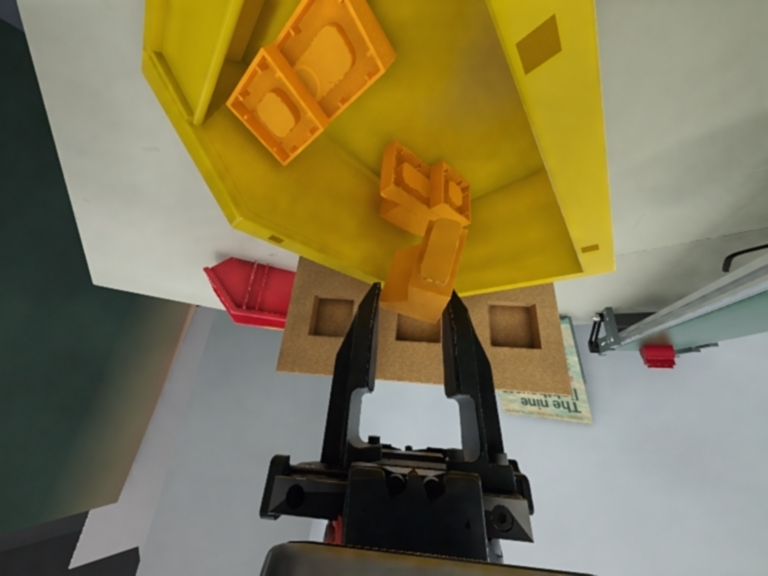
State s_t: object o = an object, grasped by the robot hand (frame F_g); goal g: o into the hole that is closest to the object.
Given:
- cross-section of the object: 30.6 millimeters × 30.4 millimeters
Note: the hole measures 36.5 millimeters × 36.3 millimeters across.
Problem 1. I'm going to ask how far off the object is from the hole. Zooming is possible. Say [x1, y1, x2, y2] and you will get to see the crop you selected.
[320, 210, 490, 380]
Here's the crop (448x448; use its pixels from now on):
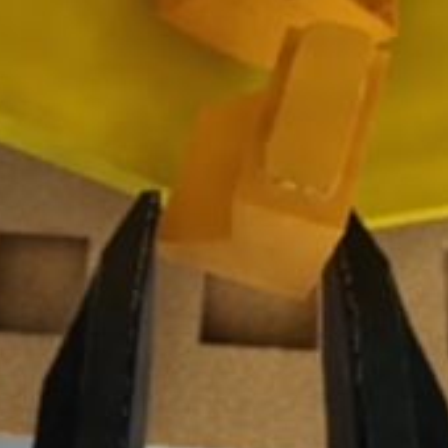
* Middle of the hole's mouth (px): [258, 288]
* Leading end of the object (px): [251, 211]
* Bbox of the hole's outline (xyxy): [196, 230, 318, 351]
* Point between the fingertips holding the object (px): [242, 195]
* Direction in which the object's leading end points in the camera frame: [0.09, 0.34, 0.94]
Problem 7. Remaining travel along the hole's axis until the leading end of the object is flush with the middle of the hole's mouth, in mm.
Can't tell exactly when looking along the axis: roughly 54 to 75 mm. A side view would settle it.
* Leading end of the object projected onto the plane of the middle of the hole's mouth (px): [248, 281]
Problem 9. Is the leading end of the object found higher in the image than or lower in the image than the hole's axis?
Higher
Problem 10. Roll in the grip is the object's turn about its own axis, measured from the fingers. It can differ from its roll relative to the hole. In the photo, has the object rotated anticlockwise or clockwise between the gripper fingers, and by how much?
It has rotated 15.8° clockwise between the fingers.
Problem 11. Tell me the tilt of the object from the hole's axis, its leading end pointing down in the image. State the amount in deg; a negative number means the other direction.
0.5
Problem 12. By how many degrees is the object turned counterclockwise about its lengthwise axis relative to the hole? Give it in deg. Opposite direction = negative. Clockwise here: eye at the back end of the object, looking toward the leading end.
-14.5
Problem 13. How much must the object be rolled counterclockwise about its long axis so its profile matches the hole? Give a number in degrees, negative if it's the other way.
14.5
